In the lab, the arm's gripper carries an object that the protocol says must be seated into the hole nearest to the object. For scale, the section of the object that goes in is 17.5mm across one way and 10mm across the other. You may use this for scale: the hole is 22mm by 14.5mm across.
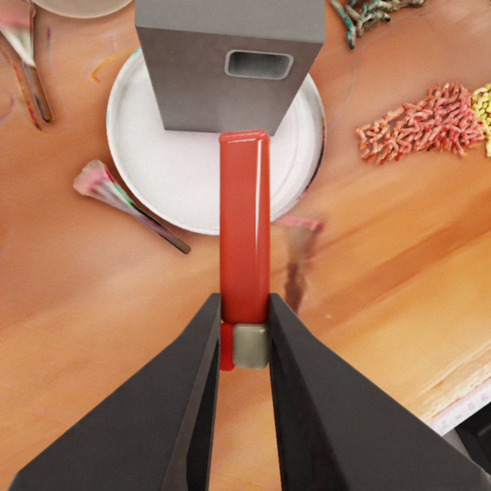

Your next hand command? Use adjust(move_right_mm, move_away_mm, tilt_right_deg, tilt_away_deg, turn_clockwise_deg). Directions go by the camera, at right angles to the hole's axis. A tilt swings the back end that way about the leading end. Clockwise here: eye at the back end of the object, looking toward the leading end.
adjust(4.7, 5.8, 0, -2, 21)

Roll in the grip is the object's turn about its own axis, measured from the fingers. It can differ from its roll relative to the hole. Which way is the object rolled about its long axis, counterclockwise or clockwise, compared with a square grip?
Counterclockwise

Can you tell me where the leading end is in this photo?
[244, 133]

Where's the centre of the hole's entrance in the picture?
[258, 65]

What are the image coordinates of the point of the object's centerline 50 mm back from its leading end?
[245, 276]

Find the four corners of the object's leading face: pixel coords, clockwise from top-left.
[217, 131], [266, 126], [271, 136], [225, 140]

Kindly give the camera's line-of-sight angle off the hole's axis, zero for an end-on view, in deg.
58°

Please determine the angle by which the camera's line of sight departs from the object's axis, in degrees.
70°

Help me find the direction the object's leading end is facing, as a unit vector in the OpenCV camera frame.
[0.00, -1.00, 0.02]

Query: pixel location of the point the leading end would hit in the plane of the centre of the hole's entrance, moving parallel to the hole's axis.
[245, 56]
